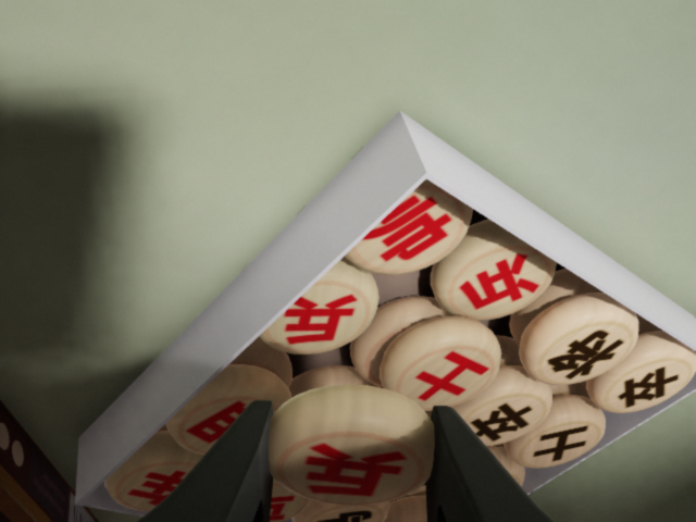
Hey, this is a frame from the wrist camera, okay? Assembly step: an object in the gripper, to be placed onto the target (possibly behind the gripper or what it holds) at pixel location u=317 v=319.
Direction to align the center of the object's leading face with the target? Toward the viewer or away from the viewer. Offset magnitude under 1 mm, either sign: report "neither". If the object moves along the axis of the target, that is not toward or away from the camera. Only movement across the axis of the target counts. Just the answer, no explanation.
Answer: away
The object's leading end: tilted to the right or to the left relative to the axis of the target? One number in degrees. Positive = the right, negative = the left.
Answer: 12
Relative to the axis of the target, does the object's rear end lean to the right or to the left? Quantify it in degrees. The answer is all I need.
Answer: left, 12 degrees
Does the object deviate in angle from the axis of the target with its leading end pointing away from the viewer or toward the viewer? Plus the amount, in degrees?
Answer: away, 2 degrees
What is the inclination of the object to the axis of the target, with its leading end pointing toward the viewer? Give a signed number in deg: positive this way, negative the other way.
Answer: -2
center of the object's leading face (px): [351, 424]
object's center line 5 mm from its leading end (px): [350, 453]
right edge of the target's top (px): [377, 305]
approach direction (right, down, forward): [-0.20, -0.70, 0.68]
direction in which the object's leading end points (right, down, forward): [0.02, -0.72, 0.70]
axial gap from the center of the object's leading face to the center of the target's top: 34 mm
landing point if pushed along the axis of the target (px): [315, 270]
